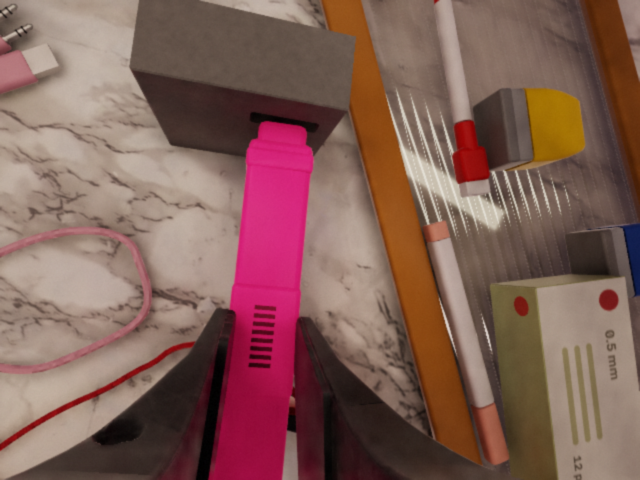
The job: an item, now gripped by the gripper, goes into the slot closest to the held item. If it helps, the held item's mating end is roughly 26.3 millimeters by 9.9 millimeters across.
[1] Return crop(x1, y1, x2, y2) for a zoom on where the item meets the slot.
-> crop(140, 100, 420, 380)
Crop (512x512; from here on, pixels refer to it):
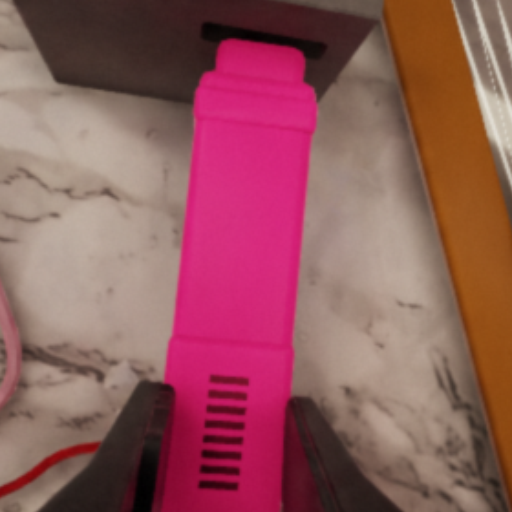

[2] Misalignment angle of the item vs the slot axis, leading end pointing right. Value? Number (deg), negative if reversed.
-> 0

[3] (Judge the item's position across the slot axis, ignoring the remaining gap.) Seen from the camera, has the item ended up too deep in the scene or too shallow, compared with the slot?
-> Too deep

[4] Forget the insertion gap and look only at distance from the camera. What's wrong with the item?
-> Too far from the camera.

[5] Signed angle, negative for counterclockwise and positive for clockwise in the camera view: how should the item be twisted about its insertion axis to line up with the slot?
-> 4°

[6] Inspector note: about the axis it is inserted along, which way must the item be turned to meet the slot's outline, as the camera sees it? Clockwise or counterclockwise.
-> clockwise
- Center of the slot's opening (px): (263, 41)
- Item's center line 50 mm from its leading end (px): (239, 268)
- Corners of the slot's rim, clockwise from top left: (201, 21), (329, 44), (319, 60), (199, 39)
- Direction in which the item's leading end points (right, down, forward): [0.09, -0.99, 0.10]
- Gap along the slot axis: 0.1 mm
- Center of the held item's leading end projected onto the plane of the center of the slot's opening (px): (262, 44)
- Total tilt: 1°
